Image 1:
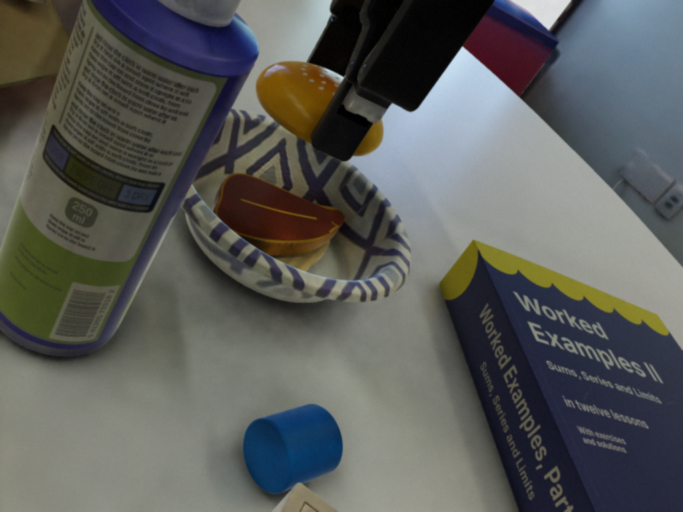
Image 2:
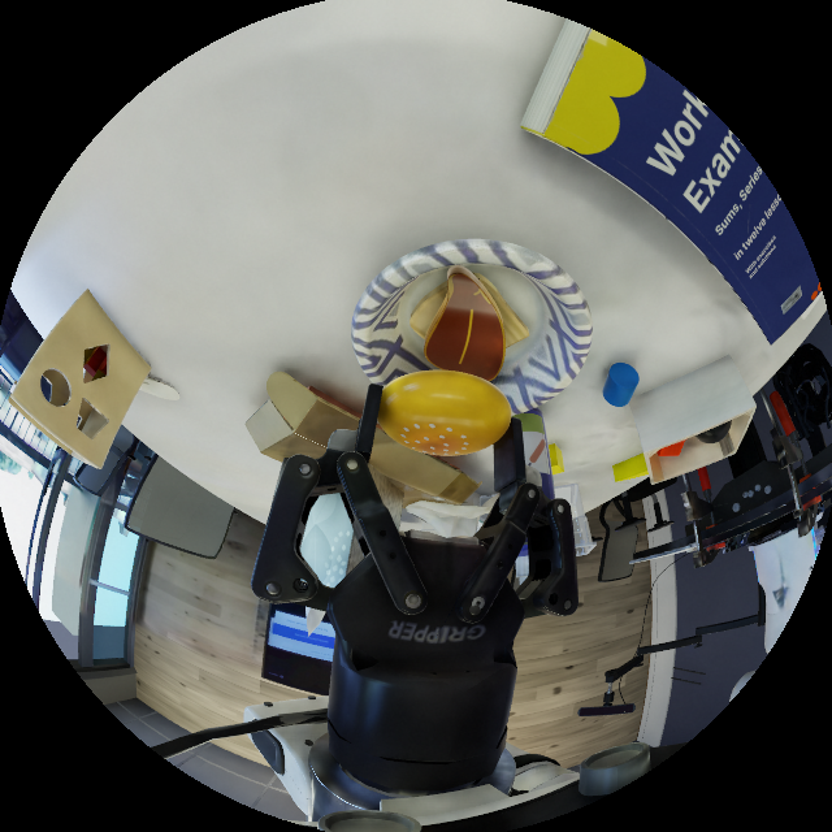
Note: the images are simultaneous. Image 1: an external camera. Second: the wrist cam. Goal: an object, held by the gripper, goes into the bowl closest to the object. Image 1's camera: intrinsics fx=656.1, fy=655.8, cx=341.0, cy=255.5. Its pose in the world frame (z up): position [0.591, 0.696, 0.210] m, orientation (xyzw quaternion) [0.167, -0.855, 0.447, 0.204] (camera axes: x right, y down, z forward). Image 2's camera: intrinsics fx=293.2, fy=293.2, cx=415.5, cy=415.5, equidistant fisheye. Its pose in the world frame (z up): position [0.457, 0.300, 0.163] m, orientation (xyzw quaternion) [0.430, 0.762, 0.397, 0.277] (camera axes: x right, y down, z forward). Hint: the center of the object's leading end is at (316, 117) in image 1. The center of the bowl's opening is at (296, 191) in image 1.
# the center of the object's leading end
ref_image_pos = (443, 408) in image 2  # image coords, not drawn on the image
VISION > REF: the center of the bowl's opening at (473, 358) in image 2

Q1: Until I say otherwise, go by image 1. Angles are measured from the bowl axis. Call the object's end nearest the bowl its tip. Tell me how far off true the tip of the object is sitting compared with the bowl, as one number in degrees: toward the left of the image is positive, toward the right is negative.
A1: -4°

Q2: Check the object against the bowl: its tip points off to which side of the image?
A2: Right

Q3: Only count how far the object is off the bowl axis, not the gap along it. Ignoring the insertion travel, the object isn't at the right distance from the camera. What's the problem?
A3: It's too far from the camera.

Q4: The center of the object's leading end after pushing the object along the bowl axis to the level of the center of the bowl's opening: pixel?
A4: (285, 170)

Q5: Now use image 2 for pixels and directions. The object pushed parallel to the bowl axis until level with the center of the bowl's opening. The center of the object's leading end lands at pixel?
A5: (445, 358)

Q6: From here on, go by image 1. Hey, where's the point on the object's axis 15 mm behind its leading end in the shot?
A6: (329, 93)

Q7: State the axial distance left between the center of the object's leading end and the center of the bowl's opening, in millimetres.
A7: 37

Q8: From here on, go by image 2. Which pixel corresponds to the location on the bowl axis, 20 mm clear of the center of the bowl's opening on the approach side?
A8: (474, 383)

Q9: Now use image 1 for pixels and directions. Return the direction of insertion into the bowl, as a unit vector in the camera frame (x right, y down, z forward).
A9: [-0.50, 0.70, 0.52]

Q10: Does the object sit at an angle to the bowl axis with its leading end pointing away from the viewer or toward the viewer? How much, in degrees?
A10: 1° away

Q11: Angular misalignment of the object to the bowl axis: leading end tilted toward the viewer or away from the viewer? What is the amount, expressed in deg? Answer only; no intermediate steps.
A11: 1° away

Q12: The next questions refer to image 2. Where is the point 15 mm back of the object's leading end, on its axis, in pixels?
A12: (441, 433)
